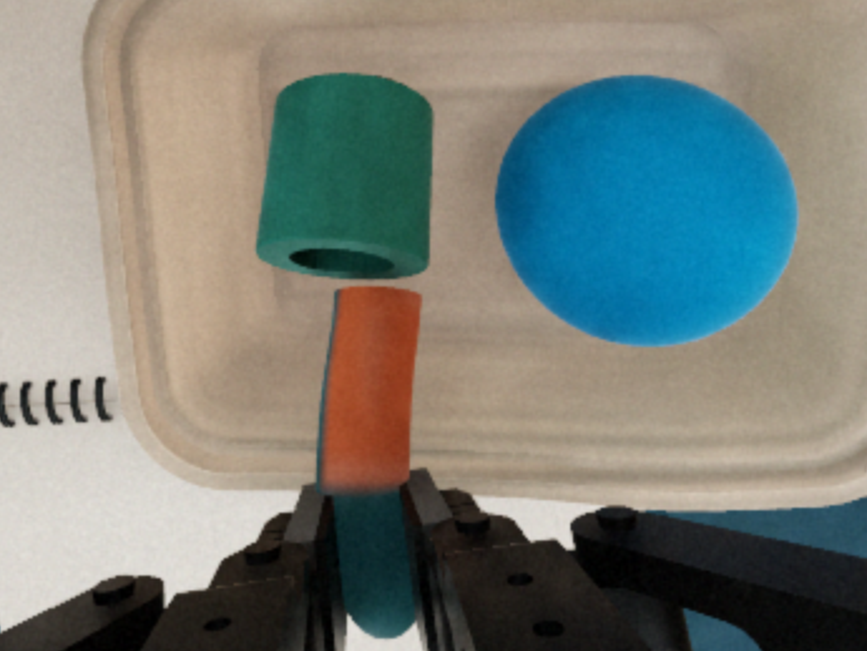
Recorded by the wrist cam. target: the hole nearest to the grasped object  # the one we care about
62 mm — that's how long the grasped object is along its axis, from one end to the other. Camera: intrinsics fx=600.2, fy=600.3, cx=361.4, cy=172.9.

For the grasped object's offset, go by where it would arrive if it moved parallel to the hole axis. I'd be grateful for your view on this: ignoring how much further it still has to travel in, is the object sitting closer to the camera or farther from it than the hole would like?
farther
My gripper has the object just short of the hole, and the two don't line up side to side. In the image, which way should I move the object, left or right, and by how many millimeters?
Left, 8.0 mm
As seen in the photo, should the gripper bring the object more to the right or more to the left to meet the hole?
It should bring it more to the left.
